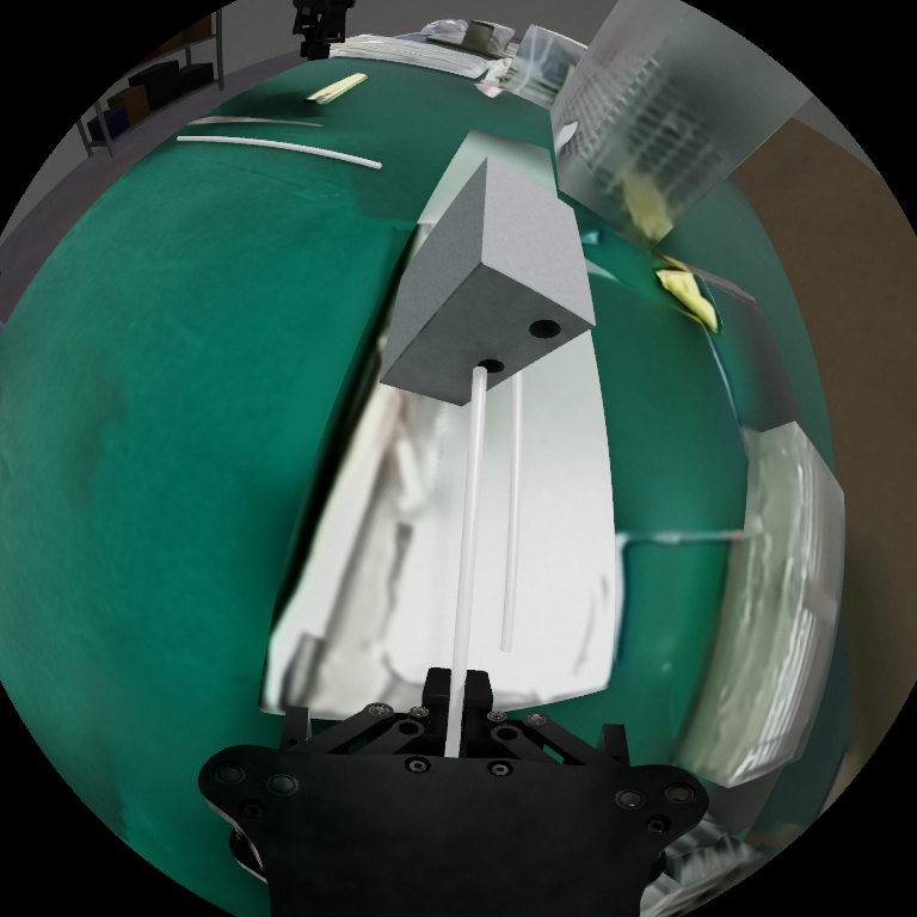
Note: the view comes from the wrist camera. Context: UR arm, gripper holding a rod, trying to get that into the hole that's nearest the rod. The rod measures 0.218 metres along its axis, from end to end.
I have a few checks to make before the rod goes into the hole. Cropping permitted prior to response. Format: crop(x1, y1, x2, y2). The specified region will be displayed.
crop(440, 310, 560, 430)
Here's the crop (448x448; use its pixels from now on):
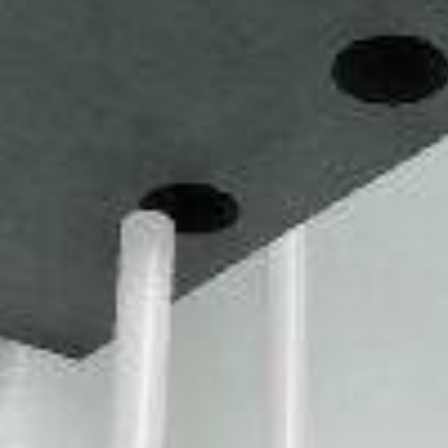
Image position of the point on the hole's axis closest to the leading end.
(188,236)
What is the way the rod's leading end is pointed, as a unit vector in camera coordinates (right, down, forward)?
[0.07, -0.98, 0.20]
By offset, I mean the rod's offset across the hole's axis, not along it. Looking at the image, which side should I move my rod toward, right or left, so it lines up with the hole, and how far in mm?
Right, 3.7 mm
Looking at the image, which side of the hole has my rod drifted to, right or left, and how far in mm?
Left, 3.7 mm
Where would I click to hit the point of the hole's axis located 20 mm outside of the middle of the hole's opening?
(180,412)
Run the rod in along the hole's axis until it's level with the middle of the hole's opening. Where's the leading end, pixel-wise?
(150,190)
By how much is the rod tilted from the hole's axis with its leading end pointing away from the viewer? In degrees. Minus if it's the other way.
-3.5
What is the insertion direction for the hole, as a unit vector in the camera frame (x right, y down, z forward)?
[0.08, -0.96, 0.26]
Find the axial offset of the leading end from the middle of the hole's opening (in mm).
2.9
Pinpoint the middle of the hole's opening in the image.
(189,209)
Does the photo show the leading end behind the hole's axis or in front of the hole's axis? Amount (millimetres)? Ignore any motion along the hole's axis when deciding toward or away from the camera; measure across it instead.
2.9 mm in front
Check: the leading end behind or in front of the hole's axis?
in front
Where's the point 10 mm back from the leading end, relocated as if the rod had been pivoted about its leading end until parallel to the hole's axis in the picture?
(142,319)
